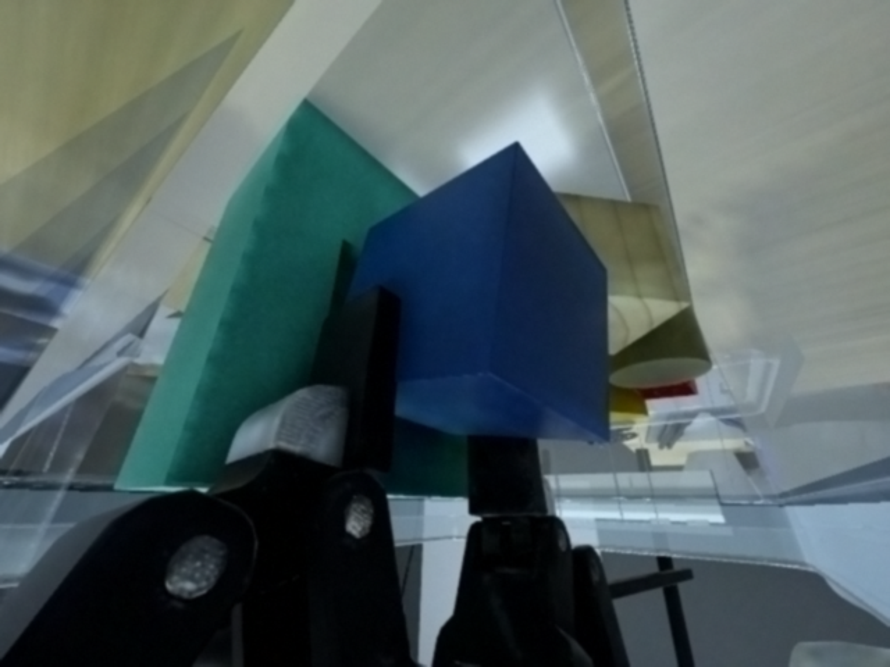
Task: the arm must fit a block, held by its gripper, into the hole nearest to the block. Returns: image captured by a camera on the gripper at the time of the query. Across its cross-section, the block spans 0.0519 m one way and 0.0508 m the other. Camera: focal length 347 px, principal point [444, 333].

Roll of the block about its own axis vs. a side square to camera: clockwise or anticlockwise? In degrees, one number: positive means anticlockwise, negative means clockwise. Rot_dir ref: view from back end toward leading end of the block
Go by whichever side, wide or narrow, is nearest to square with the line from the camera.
-32
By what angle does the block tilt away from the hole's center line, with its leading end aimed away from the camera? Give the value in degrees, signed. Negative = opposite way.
+5
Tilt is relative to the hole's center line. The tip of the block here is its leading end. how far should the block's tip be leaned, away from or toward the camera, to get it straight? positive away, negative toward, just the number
-5°
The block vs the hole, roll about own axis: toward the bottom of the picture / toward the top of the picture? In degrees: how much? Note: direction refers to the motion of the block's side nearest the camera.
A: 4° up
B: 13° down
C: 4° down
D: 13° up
A
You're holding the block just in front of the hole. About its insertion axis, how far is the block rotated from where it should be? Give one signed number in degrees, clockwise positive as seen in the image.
+4°
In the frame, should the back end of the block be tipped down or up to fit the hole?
up
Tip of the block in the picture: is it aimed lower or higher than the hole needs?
higher
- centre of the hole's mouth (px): [399, 340]
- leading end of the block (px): [412, 337]
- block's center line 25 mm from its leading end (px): [473, 324]
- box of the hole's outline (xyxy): [312, 238, 451, 432]
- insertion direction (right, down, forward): [-0.75, 0.28, 0.59]
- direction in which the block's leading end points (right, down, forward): [-0.74, 0.15, 0.66]
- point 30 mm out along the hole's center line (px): [470, 313]
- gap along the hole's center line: 6.3 mm
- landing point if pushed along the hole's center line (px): [399, 342]
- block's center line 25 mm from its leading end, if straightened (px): [474, 312]
